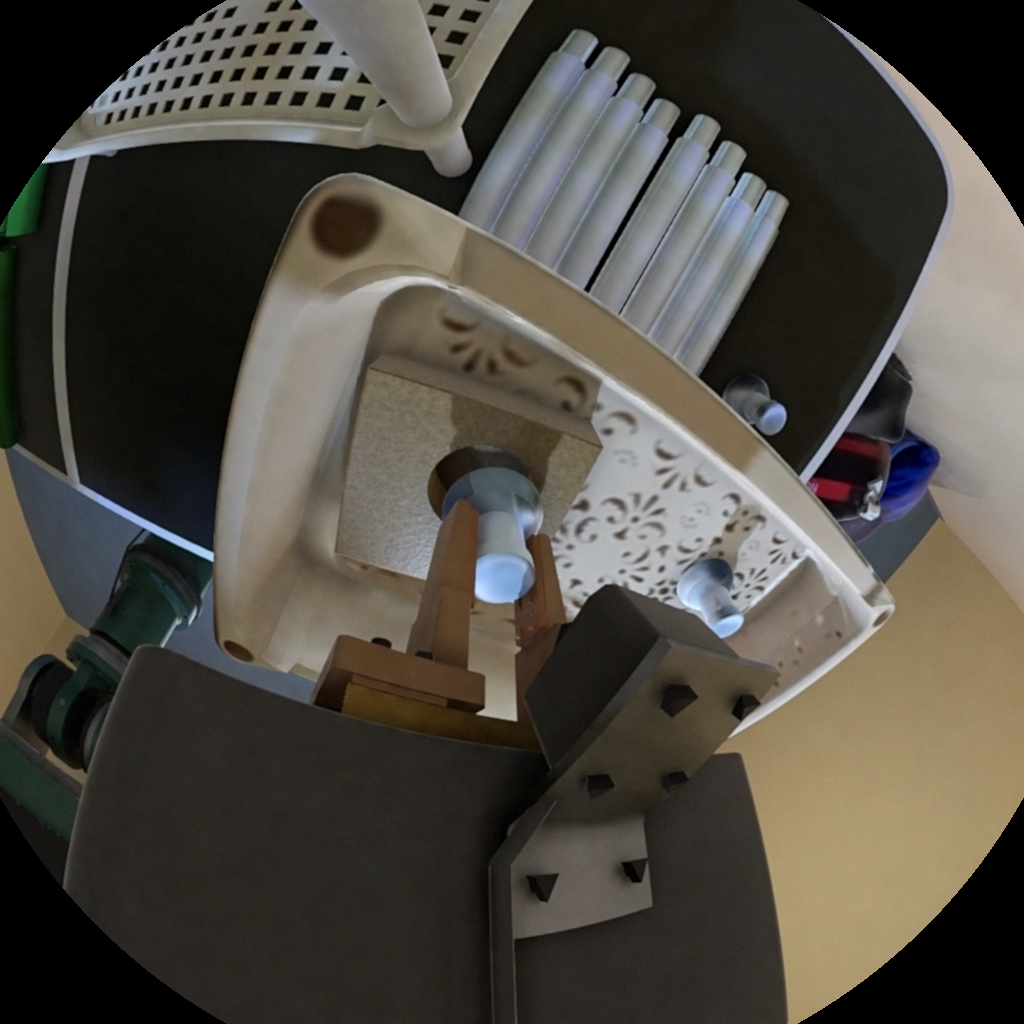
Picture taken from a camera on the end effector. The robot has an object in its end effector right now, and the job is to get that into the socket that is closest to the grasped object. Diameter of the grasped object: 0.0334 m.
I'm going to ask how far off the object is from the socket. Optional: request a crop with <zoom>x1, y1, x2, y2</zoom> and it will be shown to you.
<zoom>390, 410, 620, 640</zoom>
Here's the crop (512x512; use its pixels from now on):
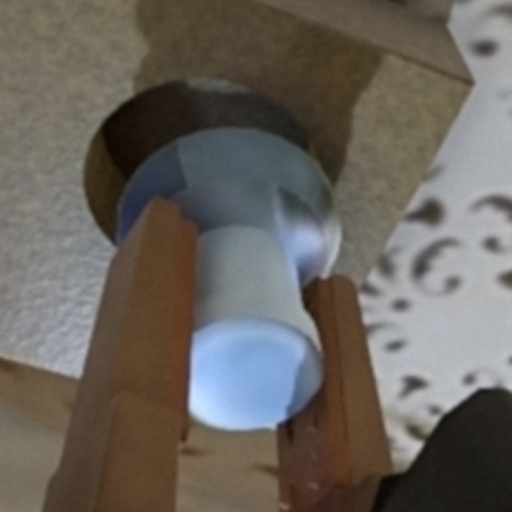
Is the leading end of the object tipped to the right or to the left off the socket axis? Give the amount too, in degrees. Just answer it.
left, 4.7 deg
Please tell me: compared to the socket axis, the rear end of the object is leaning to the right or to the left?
right
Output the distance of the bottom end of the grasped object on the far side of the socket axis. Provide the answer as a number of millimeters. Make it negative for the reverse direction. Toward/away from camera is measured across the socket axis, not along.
+2
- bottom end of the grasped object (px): (227, 224)
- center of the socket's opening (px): (201, 186)
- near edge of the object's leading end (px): (233, 127)
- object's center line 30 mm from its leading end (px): (243, 359)
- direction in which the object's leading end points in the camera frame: [-0.11, -0.57, 0.82]
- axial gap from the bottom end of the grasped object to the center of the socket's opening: 7 mm
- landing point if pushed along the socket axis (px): (228, 199)
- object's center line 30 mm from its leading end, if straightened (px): (224, 361)
